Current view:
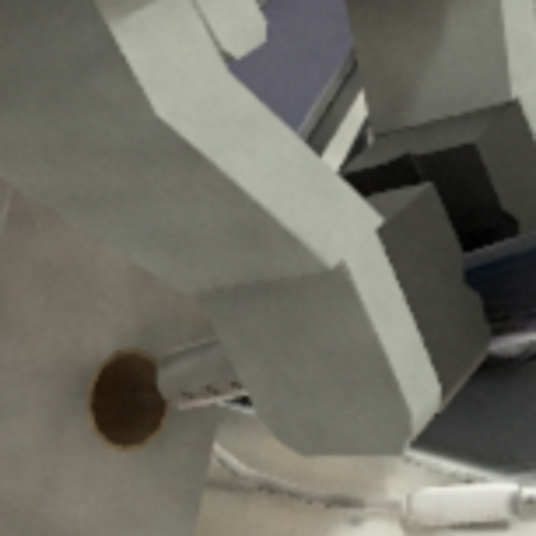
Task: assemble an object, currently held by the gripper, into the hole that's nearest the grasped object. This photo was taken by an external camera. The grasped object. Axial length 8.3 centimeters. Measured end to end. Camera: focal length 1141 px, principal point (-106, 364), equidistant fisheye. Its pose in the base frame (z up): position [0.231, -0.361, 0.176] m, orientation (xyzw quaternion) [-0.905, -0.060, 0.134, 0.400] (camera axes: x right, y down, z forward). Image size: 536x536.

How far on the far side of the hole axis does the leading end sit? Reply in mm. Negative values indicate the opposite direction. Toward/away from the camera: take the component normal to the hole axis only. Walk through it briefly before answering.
Leading end at (176, 380), hole at (130, 400)
Gap along the axis ≈ 9.3 mm
Pushed straight in, it lands at (131, 382)
Its miss has a component of 2.1 px away from the camera
Scale that way ≈ 5.99 px/mm
Offset = 2.1 / 5.99 = 0.4 mm
Answer: 0.4
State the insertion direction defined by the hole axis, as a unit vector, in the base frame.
[-0.68, 0.51, -0.53]
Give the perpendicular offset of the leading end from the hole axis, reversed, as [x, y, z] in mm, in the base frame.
[-0.2, -1.8, -1.5]
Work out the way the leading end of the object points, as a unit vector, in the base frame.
[-0.61, 0.46, -0.64]
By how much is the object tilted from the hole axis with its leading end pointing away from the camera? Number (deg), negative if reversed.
4
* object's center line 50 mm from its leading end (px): (485, 297)
